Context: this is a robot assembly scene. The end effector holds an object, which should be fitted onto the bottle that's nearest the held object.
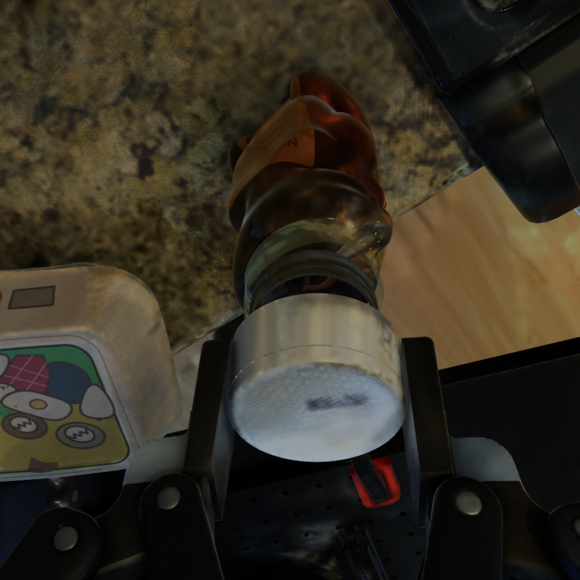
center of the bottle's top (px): (314, 326)
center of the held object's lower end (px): (315, 351)
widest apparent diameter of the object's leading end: 168 px
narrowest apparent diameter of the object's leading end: 108 px
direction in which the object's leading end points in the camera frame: [0.01, -0.70, 0.71]
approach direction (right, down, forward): [0.00, -0.53, 0.85]
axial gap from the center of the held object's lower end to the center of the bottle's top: 12.7 mm
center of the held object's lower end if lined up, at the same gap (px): (316, 356)
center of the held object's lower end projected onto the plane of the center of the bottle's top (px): (313, 321)
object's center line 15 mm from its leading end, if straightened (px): (318, 392)

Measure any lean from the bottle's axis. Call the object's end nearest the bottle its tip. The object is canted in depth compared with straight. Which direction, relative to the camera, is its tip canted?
Toward the camera

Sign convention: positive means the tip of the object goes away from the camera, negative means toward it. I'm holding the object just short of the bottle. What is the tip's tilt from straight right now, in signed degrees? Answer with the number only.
-12

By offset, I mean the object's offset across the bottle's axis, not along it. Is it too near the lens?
Yes

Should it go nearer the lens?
No
